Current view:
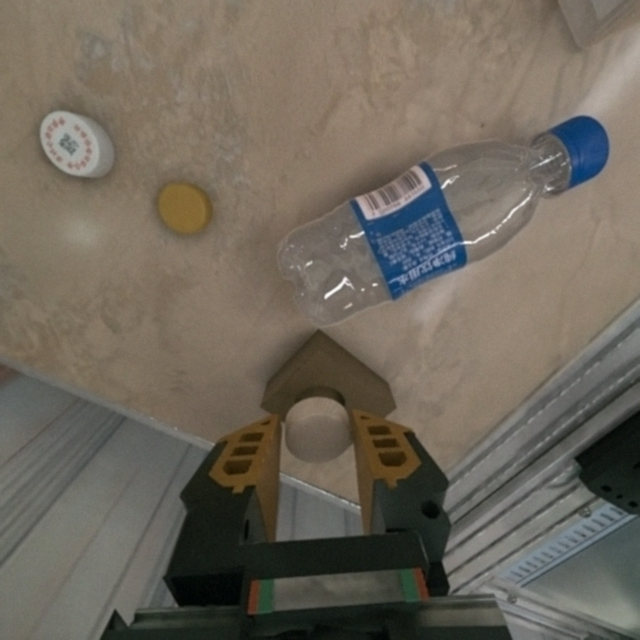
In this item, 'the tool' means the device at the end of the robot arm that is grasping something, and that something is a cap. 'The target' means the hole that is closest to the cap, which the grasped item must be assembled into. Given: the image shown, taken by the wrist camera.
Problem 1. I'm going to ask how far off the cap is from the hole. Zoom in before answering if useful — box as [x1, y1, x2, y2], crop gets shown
[270, 290, 440, 460]
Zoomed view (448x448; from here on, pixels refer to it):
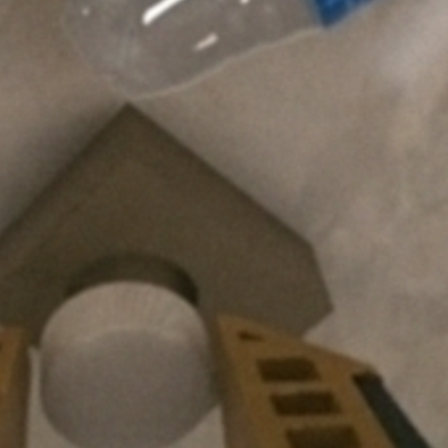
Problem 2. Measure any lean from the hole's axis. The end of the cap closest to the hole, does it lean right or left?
It leans left.
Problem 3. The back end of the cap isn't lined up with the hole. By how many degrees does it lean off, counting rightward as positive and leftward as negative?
+3°
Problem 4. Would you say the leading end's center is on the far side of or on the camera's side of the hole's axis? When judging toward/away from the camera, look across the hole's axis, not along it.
Camera's side
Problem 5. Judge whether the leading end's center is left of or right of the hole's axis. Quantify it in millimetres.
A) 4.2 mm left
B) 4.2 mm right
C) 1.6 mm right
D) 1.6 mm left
D
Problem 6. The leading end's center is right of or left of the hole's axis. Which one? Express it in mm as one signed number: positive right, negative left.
-1.6
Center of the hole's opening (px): (131, 309)
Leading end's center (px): (124, 348)
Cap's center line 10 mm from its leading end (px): (126, 383)
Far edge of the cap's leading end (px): (123, 409)
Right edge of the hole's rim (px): (201, 309)
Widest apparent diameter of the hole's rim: 140 px
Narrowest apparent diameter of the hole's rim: 111 px
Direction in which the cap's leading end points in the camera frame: [-0.06, -0.41, 0.91]
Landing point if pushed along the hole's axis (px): (125, 259)
